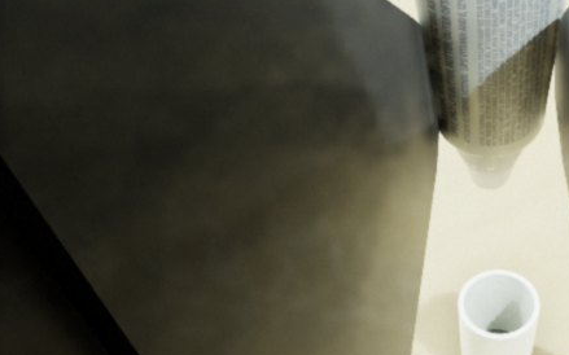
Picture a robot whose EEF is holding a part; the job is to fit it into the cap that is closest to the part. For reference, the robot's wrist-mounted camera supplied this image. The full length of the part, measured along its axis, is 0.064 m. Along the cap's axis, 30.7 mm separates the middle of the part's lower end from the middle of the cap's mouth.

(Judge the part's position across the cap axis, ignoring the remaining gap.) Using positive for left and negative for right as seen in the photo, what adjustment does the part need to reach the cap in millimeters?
-3 mm
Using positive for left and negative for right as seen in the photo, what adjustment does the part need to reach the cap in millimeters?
-3 mm
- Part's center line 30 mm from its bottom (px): [491, 44]
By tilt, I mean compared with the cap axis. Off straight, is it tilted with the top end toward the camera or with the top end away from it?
Top toward
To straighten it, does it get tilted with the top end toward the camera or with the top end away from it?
Top away
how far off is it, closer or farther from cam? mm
farther, 3 mm
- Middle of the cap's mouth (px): [499, 302]
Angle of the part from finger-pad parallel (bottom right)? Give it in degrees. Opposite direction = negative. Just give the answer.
-3
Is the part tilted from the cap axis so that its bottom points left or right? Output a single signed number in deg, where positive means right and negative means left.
1
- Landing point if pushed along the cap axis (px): [483, 289]
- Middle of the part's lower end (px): [489, 173]
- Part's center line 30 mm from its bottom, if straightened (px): [497, 14]
